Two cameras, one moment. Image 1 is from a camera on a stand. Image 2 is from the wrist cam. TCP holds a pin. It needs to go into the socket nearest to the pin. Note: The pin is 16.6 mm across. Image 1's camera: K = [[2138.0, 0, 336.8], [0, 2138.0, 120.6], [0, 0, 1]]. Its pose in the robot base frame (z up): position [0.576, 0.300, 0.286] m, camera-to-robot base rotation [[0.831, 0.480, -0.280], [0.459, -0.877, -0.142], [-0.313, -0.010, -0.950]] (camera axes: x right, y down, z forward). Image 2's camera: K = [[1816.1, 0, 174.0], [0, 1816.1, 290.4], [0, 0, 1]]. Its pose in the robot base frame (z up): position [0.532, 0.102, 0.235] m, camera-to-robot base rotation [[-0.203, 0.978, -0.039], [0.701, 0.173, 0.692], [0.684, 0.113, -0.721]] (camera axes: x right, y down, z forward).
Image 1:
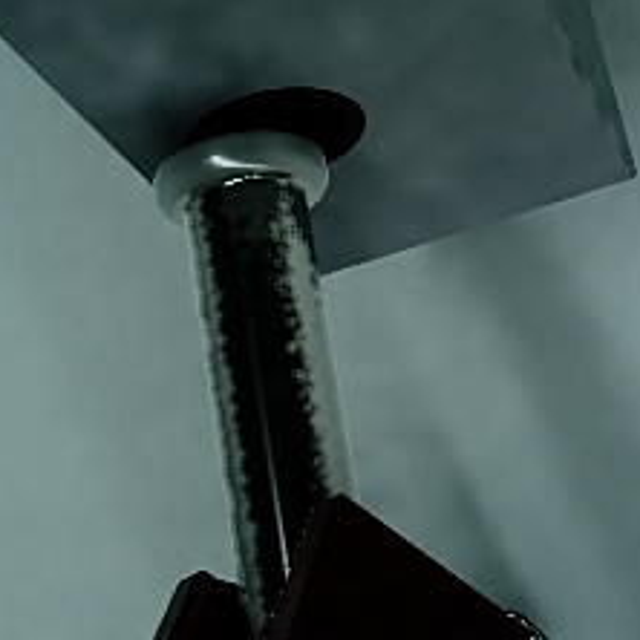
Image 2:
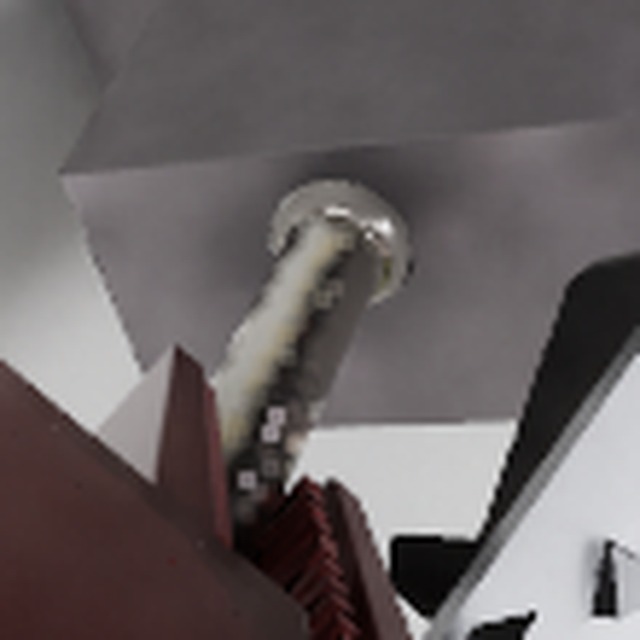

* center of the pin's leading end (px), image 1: (238, 165)
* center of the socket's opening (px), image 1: (275, 136)
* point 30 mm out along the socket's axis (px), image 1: (329, 421)
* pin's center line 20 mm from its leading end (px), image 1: (270, 360)
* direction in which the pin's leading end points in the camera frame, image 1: [-0.16, -0.89, 0.43]
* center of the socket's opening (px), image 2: (341, 246)
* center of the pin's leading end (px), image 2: (344, 236)
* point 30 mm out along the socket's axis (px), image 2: (279, 412)
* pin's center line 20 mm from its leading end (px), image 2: (293, 341)
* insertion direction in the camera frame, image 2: [0.29, -0.62, 0.73]
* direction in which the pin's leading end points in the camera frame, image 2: [0.35, -0.60, 0.72]
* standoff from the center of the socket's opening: 3.0 mm
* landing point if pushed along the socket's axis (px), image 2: (350, 221)
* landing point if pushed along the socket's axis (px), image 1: (233, 138)
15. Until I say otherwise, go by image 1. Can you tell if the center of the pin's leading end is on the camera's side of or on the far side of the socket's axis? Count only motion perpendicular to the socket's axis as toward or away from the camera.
camera's side
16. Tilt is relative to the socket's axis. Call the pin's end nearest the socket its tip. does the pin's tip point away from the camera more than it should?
no
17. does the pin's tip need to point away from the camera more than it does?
yes
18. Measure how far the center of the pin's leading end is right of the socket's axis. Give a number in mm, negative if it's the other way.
-4.0
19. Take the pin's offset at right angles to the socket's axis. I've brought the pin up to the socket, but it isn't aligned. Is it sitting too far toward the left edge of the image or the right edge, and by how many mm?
The left edge, 4.0 mm
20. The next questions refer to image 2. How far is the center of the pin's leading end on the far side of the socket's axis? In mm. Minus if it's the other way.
-4.1
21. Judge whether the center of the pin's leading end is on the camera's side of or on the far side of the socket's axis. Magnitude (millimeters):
4.1 mm to the camera's side
